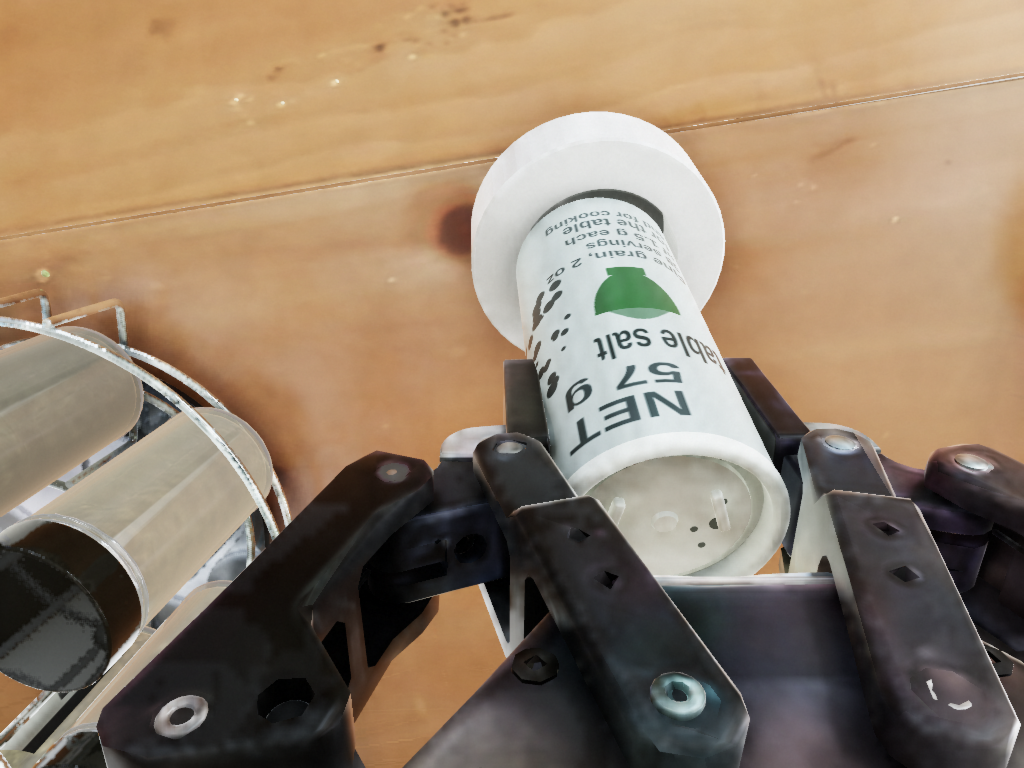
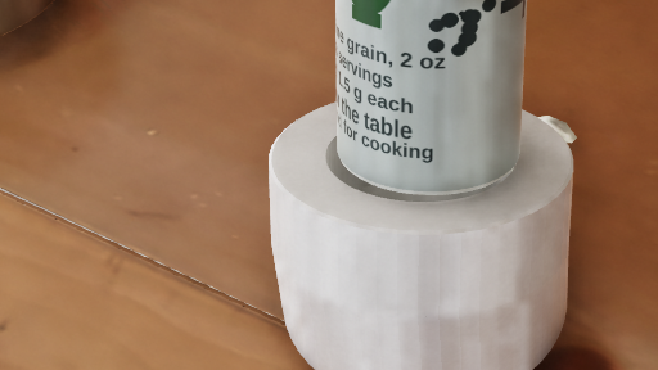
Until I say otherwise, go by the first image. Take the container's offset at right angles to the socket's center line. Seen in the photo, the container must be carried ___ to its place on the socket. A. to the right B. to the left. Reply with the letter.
A
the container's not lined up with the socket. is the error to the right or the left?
to the left
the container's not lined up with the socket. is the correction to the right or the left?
to the right
